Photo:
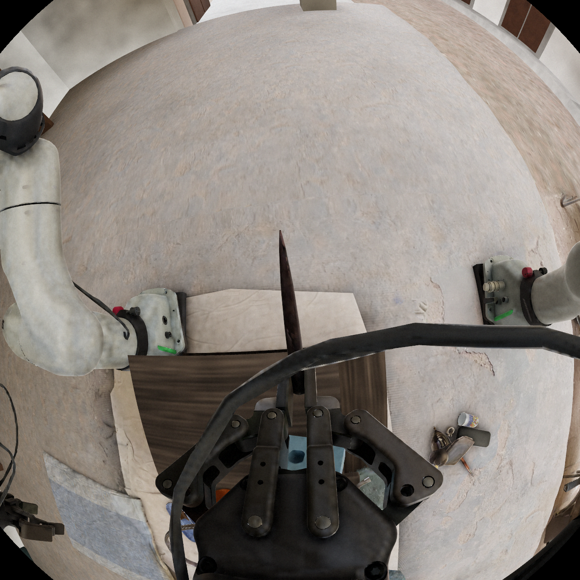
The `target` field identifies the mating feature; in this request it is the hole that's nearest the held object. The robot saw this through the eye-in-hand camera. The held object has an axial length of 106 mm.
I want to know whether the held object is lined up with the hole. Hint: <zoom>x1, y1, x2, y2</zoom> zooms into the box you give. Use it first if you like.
<zoom>180, 300, 380, 500</zoom>
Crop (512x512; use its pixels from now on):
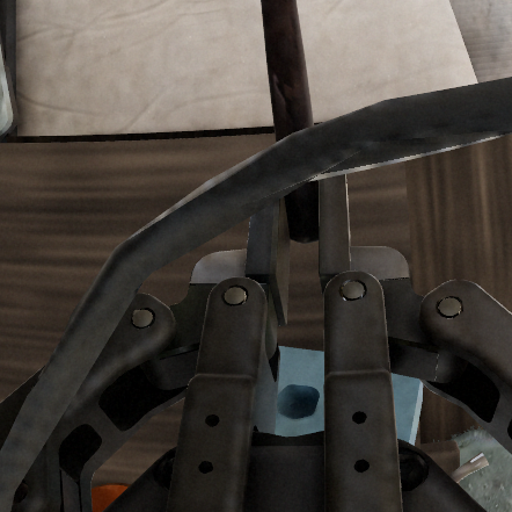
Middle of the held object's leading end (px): [307, 228]
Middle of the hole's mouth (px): [297, 400]
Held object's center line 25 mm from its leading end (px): [298, 160]
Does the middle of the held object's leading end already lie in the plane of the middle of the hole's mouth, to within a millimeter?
No
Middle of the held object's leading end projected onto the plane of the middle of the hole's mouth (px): [328, 401]
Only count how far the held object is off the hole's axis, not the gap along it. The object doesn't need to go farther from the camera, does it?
Yes, it does.
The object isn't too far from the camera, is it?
No, it isn't.
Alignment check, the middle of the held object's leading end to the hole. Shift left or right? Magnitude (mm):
10.1 mm left
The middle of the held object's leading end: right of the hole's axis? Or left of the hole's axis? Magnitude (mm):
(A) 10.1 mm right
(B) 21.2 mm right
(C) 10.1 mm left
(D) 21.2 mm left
A
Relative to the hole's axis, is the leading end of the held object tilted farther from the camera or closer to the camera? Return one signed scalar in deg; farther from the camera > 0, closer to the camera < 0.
9.9
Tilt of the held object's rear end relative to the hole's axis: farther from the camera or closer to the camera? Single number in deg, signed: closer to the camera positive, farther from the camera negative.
9.9
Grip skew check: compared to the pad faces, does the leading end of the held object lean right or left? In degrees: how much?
0.6 deg left
